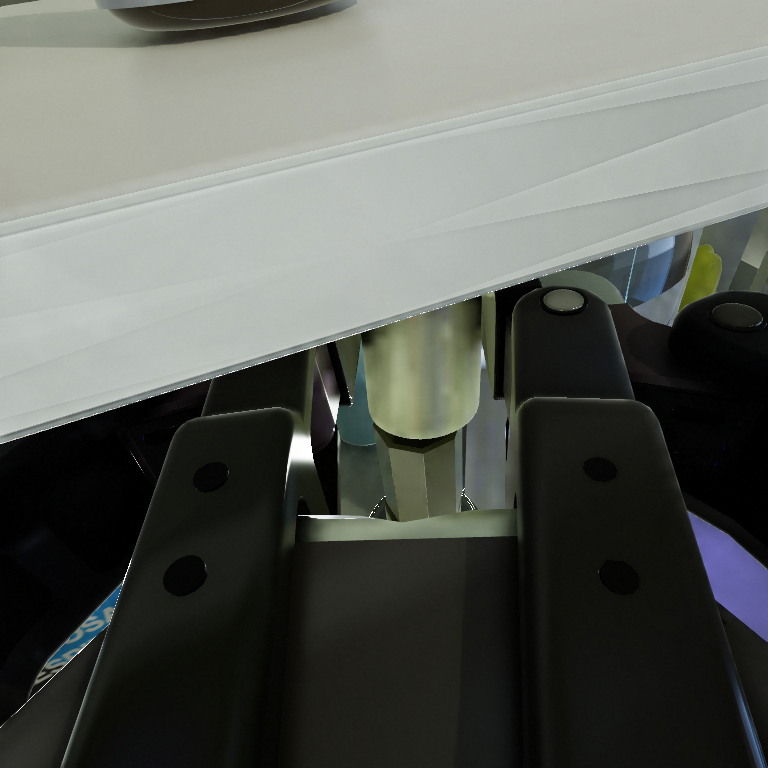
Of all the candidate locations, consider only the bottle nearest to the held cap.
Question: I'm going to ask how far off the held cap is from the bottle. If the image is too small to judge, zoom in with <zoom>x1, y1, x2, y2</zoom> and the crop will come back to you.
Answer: <zoom>350, 320, 570, 540</zoom>
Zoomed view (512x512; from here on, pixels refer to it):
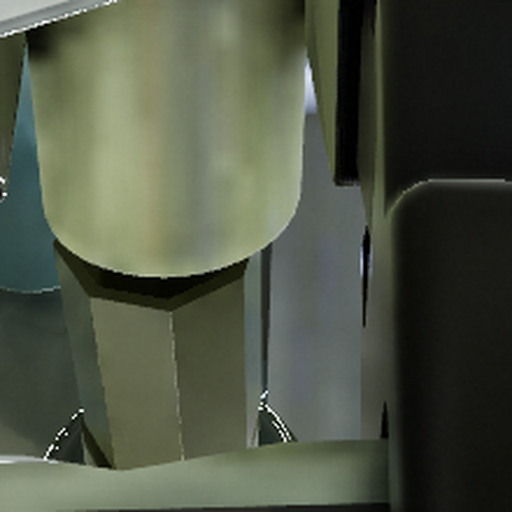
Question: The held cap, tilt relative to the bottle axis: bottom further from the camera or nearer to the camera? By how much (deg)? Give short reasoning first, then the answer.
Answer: Bottom at x=171, y=199
20 mm back along its center line: x=160, y=17
If it were straight, that would be at x=159, y=36
The difference has a component of 20.6 px further from the camera
At about 6.95 px/mm, that's 20.6 / 6.95 = 3.0 mm
Its top leans asin(3.0 / 20) = 9° that way, so its bottom points nearer to the camera
Final answer: nearer, 9°
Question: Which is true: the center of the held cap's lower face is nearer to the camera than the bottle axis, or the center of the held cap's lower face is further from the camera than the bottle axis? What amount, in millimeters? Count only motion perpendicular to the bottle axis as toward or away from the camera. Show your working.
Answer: Bottom at x=171, y=199, bottle at x=156, y=231
Gap along the axis ≈ 4.1 mm
Pushed straight on, it lands at x=173, y=229
Its miss has a component of 0.9 px further from the camera
Scale that way ≈ 7.33 px/mm
Offset = 0.9 / 7.33 = 0.1 mm
Final answer: further, 0.1 mm
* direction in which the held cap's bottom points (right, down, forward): [0.09, 0.82, 0.56]
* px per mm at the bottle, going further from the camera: 7.3
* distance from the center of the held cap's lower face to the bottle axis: 1.7 mm
